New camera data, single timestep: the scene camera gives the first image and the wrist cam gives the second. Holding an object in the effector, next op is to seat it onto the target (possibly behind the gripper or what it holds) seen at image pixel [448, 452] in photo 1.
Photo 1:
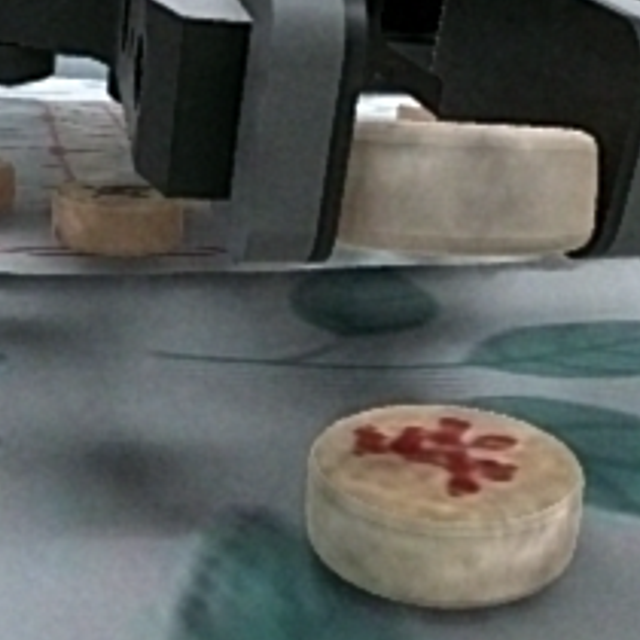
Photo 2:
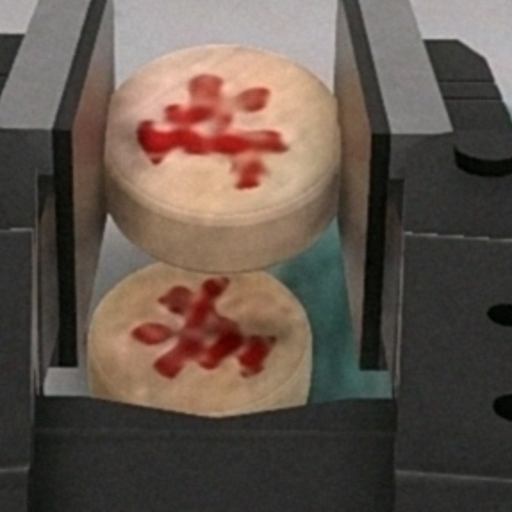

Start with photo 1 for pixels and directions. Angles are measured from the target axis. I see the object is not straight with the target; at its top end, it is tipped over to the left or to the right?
It is tipped to the left.
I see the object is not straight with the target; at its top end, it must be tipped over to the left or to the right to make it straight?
It must be tipped to the right.
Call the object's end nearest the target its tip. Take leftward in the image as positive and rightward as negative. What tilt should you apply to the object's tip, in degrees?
3°
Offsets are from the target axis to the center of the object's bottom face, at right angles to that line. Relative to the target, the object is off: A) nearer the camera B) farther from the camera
A
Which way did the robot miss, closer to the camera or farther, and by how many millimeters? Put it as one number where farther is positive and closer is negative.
-1 mm
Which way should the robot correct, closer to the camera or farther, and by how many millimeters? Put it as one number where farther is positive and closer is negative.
+1 mm
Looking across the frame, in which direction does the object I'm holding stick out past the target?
To the left.
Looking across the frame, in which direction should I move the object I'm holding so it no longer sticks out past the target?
To the right.
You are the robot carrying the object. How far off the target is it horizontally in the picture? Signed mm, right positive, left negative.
-2 mm
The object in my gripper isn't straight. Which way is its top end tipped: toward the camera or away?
Away from the camera.
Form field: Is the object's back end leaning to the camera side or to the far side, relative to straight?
The back end leans 7° to the far side.
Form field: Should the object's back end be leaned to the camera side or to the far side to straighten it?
The back end should be leaned 7° to the camera side.
